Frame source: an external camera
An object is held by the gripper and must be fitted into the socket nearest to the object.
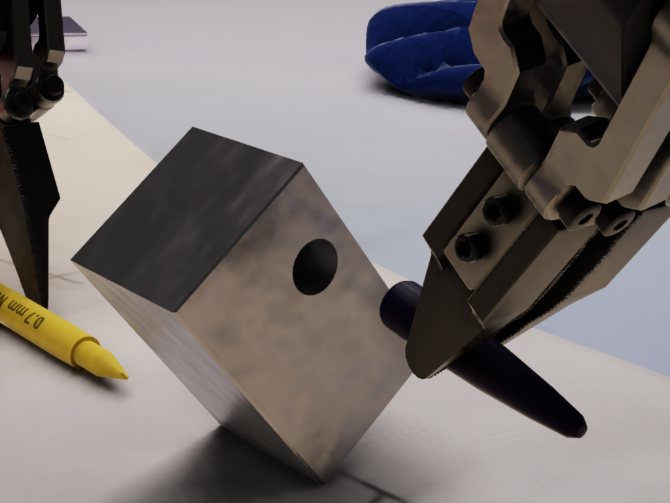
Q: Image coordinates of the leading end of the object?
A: (398, 302)
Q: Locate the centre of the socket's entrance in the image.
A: (315, 267)
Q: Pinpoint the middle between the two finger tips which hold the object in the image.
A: (428, 368)
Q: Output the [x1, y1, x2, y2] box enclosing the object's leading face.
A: [377, 278, 418, 326]
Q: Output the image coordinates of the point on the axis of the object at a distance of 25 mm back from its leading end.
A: (480, 360)
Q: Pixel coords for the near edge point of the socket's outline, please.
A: (295, 258)
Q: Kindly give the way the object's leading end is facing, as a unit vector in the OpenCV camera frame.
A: [-0.61, -0.43, 0.66]
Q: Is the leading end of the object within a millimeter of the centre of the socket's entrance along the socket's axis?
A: no
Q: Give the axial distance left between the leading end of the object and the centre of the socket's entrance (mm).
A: 27 mm
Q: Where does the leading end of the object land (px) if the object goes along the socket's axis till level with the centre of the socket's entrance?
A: (314, 267)
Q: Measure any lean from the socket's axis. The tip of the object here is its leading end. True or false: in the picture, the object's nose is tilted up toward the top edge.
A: True
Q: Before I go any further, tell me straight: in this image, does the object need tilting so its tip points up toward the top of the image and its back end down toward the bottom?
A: No
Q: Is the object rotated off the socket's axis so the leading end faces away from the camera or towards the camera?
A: towards
